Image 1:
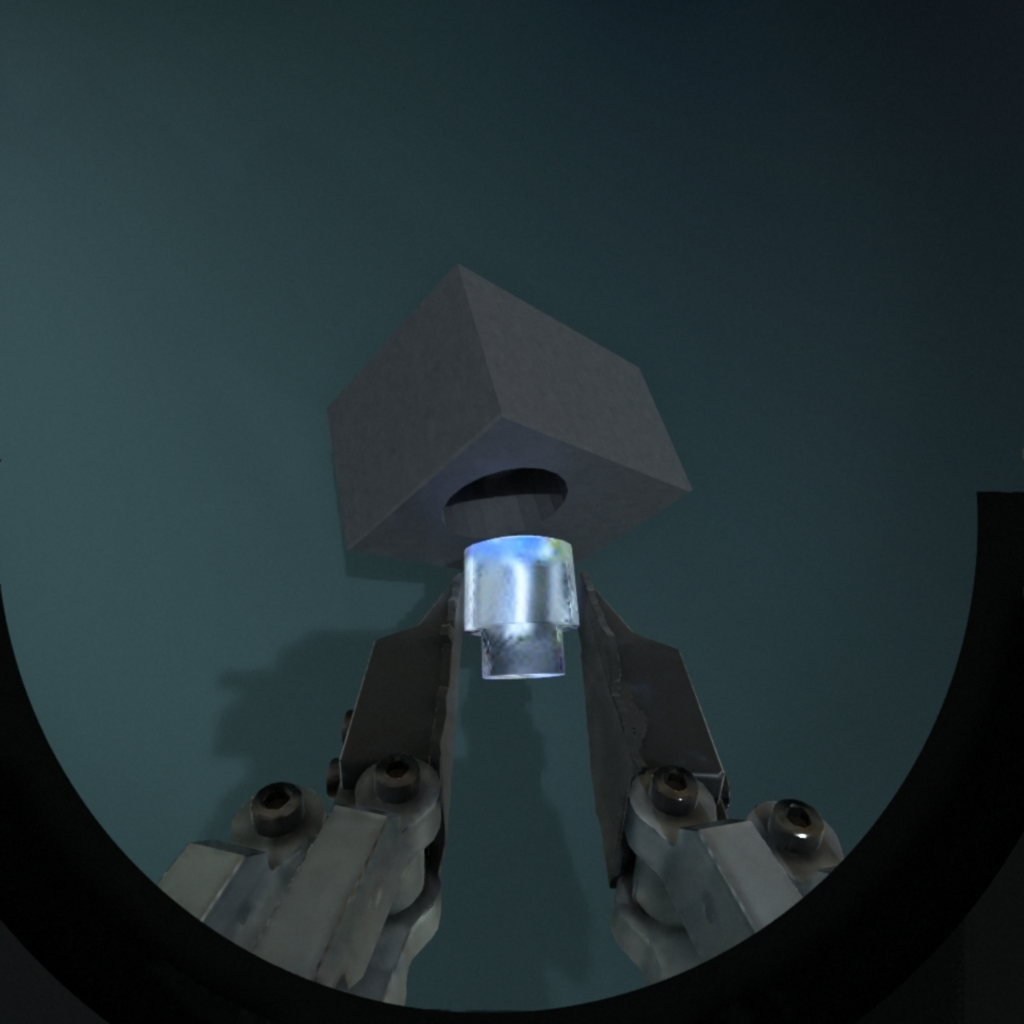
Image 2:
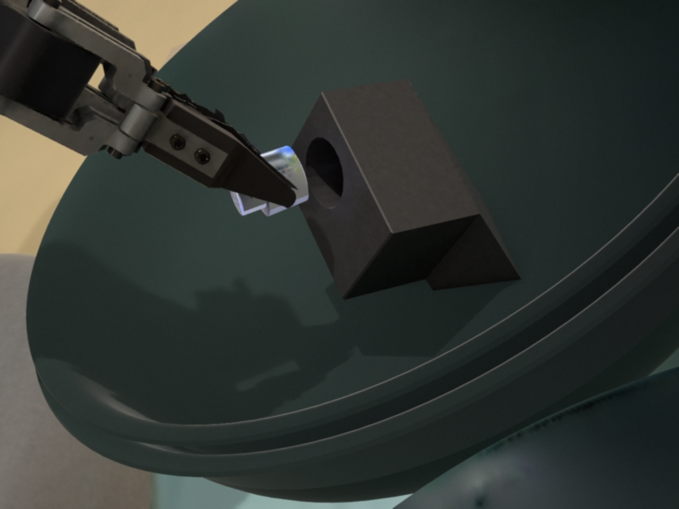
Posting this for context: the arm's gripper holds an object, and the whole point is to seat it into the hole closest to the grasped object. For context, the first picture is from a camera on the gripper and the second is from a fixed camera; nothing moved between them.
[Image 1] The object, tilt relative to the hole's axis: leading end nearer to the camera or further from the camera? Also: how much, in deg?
nearer, 11.8°

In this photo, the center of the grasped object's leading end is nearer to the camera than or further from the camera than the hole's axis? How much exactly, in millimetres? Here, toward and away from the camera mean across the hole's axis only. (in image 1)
nearer, 2 mm
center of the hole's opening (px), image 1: (505, 505)
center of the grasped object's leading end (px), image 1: (517, 545)
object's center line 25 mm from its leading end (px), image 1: (523, 670)
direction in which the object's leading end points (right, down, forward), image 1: [-0.05, -0.96, 0.28]
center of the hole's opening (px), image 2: (324, 173)
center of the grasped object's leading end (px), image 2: (298, 172)
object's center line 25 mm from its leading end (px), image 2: (237, 194)
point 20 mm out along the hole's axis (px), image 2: (278, 181)
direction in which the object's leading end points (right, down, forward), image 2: [0.90, -0.35, 0.25]
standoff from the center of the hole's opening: 11 mm
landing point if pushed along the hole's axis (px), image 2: (323, 167)
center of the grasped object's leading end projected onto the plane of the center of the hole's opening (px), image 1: (505, 500)
